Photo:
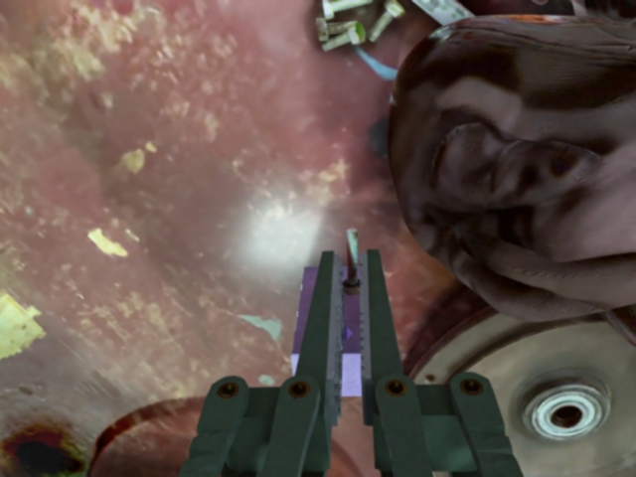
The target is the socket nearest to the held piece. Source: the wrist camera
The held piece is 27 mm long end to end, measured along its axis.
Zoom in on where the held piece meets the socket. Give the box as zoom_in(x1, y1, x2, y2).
zoom_in(250, 170, 450, 370)
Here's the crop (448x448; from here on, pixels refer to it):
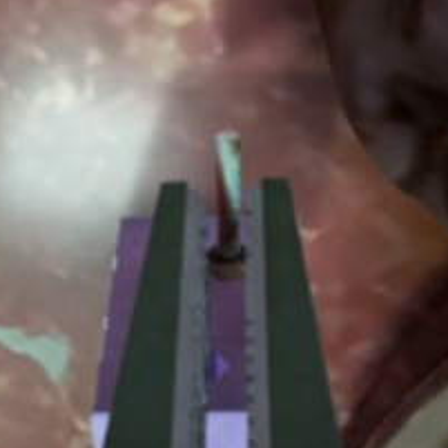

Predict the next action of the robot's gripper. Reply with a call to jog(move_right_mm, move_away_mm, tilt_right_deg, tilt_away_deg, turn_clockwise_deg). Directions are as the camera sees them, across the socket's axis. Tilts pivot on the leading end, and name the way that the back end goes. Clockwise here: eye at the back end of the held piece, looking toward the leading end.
jog(-5.6, -2.3, 0, -4, 0)

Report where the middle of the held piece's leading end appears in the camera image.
(228, 271)

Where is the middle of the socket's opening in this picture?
(202, 366)

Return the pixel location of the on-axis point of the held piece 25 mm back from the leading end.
(223, 145)

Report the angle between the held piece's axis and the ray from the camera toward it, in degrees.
61 degrees

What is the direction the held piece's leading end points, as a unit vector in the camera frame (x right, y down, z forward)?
[0.06, 0.91, 0.40]

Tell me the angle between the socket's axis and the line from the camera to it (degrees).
53 degrees

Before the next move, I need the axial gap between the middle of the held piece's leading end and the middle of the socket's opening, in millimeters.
19.4 mm

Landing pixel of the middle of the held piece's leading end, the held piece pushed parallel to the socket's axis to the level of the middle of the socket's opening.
(231, 357)

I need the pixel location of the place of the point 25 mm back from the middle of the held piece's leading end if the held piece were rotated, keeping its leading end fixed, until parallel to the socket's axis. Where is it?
(224, 149)
